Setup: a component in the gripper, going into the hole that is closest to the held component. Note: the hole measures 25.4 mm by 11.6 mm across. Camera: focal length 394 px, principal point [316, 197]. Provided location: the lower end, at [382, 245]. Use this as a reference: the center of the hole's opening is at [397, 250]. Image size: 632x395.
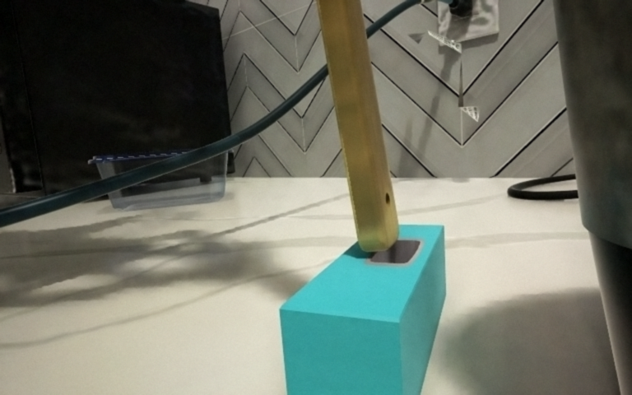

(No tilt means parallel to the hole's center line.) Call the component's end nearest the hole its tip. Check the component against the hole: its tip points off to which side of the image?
Right
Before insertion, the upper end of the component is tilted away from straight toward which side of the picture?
Left
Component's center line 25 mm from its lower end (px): [370, 168]
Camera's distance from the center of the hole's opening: 12.7 cm
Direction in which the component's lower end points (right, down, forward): [0.17, 0.98, 0.08]
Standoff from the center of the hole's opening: 1.3 mm
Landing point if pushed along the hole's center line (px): [383, 249]
